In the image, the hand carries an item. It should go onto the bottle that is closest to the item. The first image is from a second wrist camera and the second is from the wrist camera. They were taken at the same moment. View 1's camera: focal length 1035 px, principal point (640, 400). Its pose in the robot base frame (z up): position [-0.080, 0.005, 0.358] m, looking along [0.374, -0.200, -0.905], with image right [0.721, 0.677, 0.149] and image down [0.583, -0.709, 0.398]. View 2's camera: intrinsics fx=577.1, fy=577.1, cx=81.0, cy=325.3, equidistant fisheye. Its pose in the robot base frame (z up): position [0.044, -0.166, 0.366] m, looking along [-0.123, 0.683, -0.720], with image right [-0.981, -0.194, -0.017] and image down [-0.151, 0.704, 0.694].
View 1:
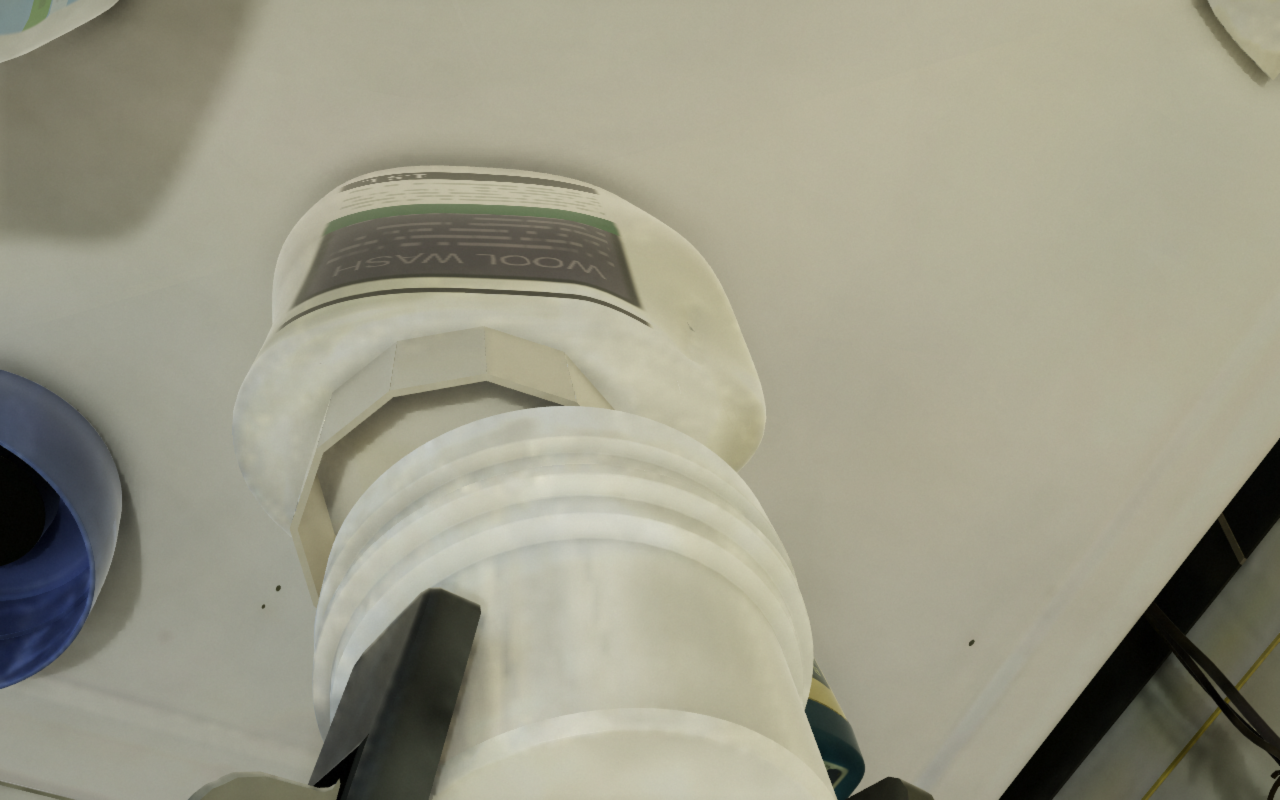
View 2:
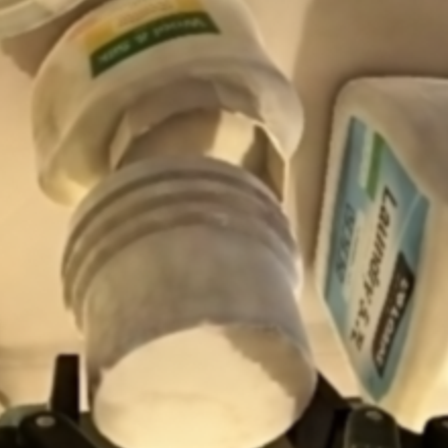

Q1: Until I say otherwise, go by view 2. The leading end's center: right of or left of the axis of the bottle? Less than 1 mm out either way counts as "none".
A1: left

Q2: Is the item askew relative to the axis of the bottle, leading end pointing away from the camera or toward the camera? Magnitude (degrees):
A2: 0°

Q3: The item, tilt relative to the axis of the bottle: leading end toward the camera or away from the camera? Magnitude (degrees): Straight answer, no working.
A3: 0°

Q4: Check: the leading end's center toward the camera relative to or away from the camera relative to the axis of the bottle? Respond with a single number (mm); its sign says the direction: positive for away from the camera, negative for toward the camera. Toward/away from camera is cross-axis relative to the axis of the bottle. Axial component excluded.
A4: 5.0

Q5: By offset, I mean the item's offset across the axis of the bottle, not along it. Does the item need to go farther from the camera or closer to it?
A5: Closer to the camera, by 5.0 mm.

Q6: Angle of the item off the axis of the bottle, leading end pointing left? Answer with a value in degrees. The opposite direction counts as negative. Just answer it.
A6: 0

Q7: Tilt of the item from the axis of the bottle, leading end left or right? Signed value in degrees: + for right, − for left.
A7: 0
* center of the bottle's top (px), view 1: (473, 535)
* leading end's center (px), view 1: (559, 602)
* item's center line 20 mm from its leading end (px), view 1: (569, 679)
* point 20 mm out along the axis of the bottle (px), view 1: (474, 596)
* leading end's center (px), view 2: (177, 252)
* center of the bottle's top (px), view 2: (202, 189)
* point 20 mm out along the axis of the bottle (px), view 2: (211, 220)
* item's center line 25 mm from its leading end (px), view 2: (187, 302)
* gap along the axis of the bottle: 26.2 mm
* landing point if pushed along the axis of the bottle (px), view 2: (169, 209)
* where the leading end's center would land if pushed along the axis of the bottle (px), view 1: (548, 522)
